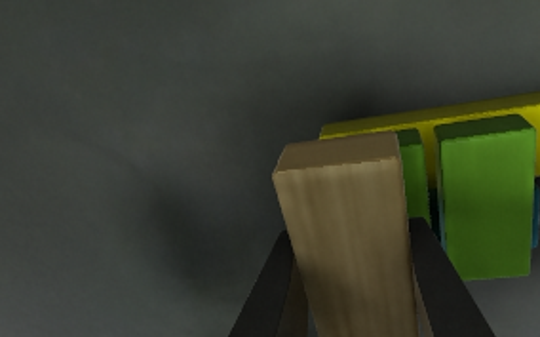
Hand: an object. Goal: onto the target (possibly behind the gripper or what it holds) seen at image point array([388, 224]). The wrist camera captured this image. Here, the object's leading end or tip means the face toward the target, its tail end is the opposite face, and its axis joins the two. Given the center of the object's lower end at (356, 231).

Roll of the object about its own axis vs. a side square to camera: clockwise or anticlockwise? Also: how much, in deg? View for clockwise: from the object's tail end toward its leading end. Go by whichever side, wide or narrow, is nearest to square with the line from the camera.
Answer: Anticlockwise, 10 degrees

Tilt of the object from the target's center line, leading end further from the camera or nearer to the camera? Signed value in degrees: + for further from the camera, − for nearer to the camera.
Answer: -3

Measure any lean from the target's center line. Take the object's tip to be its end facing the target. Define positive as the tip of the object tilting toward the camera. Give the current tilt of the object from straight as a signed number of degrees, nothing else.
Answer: 3

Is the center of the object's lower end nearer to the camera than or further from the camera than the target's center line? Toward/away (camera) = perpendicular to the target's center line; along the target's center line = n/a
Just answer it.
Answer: Nearer

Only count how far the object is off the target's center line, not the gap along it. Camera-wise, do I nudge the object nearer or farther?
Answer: farther

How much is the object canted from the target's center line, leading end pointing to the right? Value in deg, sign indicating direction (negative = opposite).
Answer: -1

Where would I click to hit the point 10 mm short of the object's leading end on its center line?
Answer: (355, 256)

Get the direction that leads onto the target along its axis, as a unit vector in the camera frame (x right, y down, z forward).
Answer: [0.09, -0.46, 0.88]

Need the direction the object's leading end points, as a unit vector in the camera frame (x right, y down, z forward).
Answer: [0.08, -0.50, 0.86]

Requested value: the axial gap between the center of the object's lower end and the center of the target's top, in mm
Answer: 25.1 mm

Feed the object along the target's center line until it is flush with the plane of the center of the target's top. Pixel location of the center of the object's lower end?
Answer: (359, 187)
